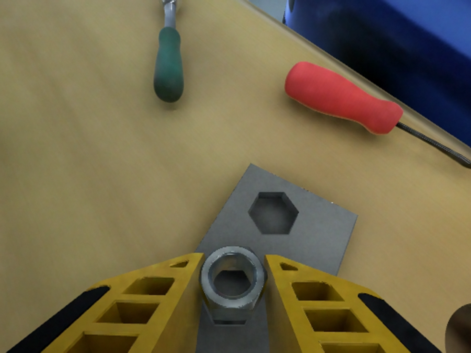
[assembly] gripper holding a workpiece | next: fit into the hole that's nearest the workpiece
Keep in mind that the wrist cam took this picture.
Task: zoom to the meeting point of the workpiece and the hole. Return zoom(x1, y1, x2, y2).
zoom(170, 220, 290, 340)
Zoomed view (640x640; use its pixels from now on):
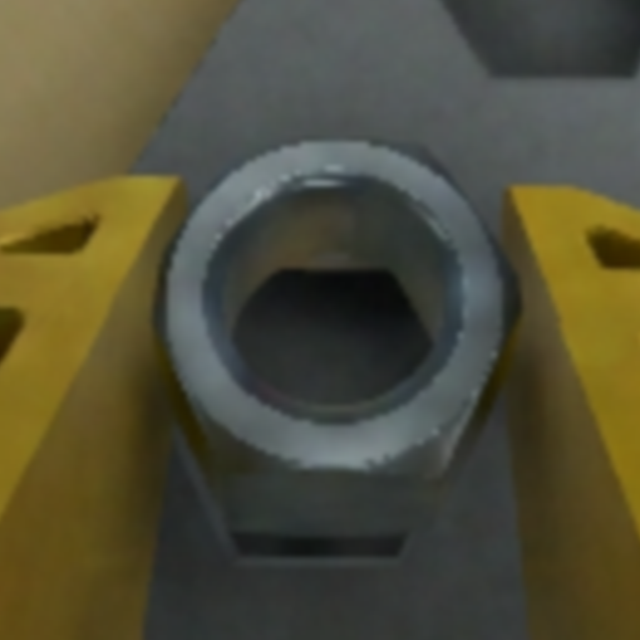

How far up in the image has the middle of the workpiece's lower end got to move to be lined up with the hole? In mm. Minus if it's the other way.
-2

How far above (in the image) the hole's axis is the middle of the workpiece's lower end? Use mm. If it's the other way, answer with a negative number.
2

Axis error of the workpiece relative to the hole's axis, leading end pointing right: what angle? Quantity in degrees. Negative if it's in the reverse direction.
-1

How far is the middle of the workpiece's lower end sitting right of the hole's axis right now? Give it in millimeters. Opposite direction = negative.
2

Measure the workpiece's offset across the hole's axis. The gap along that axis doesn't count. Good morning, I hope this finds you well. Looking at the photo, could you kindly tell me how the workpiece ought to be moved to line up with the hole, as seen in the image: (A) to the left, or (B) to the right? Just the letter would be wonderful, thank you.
A

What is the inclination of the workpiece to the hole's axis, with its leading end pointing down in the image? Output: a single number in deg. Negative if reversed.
20

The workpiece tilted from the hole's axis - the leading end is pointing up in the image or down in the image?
Down
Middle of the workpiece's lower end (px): (332, 363)
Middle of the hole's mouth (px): (316, 404)
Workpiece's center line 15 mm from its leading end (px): (334, 260)
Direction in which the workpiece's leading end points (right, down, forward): [-0.02, 0.74, 0.67]

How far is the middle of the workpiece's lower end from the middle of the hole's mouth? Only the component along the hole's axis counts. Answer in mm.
Hard to tell from nearly end-on: probably 13 to 26 mm. A look from the side would help.
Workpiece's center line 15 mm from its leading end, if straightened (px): (328, 350)
